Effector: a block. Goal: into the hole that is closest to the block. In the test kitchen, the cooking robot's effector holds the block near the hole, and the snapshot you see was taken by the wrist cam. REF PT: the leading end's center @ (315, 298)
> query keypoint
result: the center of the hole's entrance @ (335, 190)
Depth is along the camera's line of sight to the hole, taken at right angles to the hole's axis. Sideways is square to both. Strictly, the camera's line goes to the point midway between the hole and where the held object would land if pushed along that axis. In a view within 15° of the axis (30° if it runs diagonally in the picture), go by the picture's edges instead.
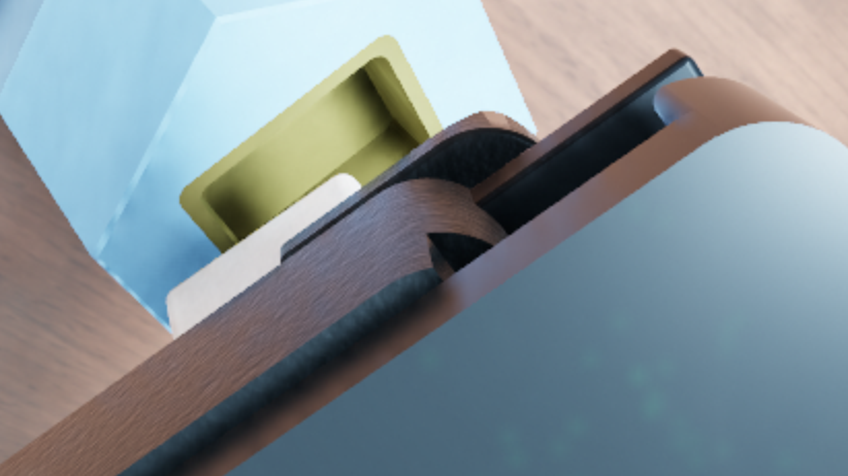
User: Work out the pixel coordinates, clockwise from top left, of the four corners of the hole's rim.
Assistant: (195, 195), (382, 50), (457, 185), (294, 313)
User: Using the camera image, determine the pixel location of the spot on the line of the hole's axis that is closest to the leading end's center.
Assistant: (369, 229)
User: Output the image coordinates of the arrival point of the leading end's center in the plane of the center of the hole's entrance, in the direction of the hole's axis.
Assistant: (283, 257)
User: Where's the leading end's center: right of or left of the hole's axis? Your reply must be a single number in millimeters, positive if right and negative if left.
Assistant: -11.8
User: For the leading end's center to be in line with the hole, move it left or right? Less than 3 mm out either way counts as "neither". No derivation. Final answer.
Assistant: Right
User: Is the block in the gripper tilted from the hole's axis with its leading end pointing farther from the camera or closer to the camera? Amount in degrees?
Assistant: 13° farther
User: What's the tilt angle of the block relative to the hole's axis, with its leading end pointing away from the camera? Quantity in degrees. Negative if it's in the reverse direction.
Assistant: +13
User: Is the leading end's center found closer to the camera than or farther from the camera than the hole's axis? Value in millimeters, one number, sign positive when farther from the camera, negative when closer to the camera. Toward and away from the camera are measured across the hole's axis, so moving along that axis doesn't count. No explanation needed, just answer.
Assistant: +4.0
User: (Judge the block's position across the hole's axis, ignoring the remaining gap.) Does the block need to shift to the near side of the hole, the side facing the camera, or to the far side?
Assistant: near
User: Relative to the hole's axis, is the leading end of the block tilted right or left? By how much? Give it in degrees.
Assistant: 11° right
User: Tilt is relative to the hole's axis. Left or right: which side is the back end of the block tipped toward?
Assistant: Left
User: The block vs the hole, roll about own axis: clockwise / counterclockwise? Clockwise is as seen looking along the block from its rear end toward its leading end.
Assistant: Counterclockwise
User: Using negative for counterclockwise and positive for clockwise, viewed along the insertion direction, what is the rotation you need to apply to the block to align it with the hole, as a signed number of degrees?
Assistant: +6°
